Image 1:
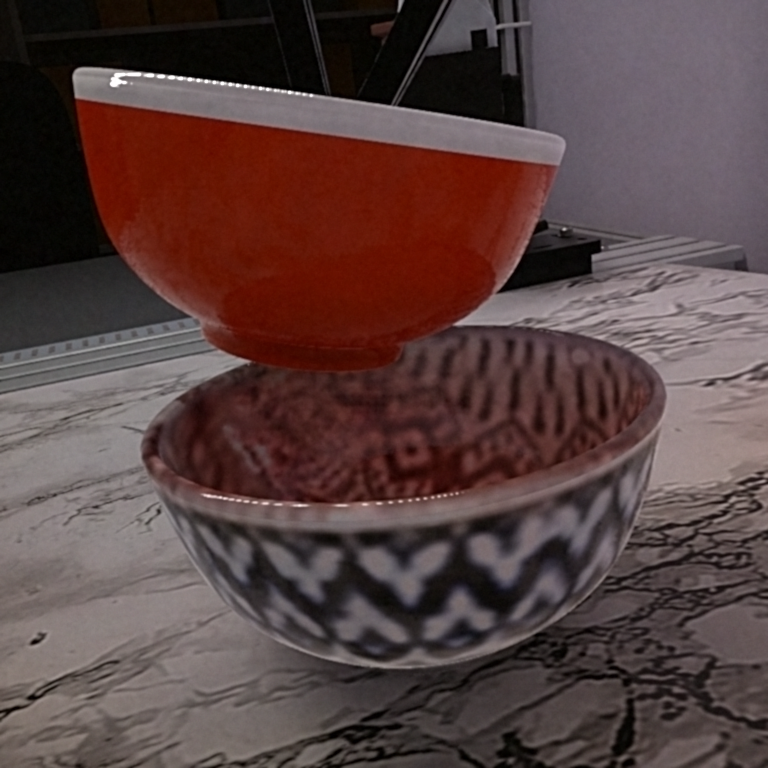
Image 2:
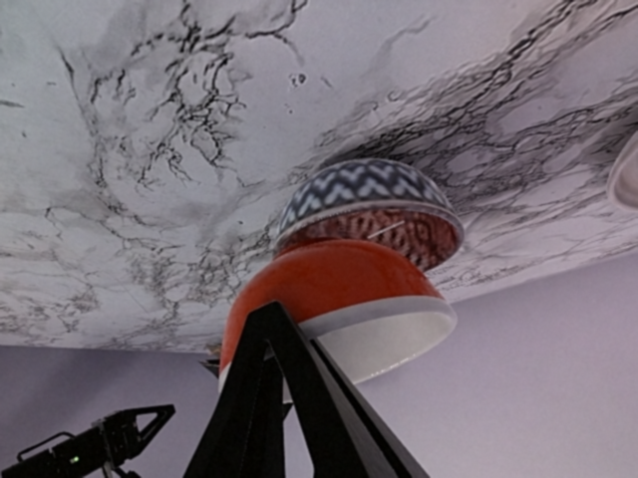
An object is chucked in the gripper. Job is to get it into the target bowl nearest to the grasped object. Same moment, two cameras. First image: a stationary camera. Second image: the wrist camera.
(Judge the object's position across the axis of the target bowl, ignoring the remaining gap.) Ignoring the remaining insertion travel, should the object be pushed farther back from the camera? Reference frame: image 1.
No.

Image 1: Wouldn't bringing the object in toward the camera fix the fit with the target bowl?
Yes

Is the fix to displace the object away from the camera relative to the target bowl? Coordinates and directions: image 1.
No

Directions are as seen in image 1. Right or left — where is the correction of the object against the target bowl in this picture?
Right

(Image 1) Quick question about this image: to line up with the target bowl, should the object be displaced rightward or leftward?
It should be displaced rightward.

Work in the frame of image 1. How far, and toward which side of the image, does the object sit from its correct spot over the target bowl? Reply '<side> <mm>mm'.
left 22.1mm

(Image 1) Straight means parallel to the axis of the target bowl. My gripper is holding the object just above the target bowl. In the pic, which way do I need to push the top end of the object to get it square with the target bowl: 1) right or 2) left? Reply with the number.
2

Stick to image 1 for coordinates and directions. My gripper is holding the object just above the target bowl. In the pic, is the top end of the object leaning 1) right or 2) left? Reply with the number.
1

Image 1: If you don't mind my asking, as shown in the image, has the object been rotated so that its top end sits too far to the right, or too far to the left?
Its top end sits 14° too far to the right.
